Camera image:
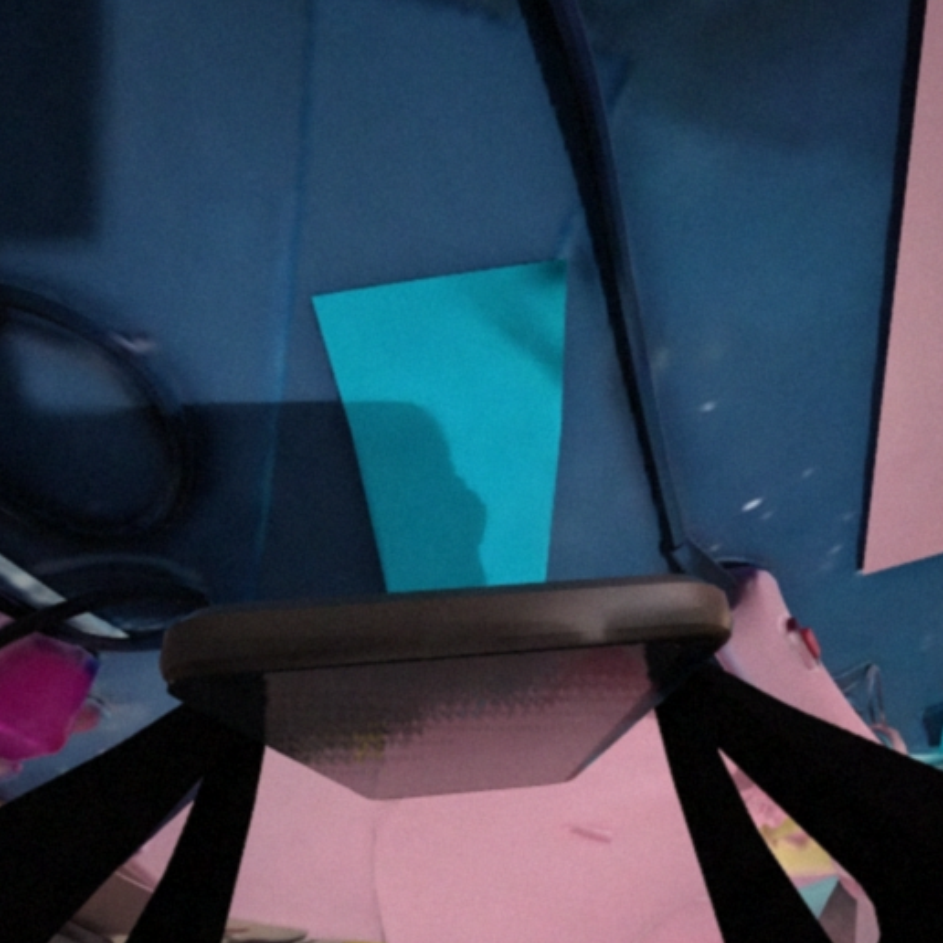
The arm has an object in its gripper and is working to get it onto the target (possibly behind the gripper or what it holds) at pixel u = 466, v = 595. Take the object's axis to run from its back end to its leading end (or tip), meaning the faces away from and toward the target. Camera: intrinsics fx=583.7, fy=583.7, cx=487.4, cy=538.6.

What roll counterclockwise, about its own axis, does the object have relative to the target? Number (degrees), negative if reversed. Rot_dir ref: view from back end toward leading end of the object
-1

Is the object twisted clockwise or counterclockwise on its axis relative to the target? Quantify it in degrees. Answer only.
Clockwise, 1°

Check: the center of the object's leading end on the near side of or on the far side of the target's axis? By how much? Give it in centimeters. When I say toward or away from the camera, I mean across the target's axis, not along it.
Near side, 0.9 cm

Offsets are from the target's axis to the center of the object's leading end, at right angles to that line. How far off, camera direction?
9 mm too close to the camera.

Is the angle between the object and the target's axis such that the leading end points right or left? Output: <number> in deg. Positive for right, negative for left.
-1

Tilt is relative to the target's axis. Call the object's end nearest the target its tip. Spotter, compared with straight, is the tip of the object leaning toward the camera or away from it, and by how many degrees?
Toward the camera, 17°

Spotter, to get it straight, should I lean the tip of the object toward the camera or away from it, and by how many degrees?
Away from the camera, 17°

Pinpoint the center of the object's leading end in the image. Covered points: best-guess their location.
[465, 721]

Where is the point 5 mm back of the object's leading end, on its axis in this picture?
[466, 741]

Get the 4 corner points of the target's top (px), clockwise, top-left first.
[308, 280], [573, 266], [537, 738], [417, 748]

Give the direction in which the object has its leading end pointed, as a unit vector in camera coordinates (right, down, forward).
[-0.09, -0.87, 0.48]

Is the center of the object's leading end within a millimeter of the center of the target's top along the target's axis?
No

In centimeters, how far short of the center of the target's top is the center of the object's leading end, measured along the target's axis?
5.0 cm

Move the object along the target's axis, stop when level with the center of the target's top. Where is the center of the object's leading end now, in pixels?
[457, 577]

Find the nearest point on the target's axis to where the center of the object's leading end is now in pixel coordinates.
[476, 737]
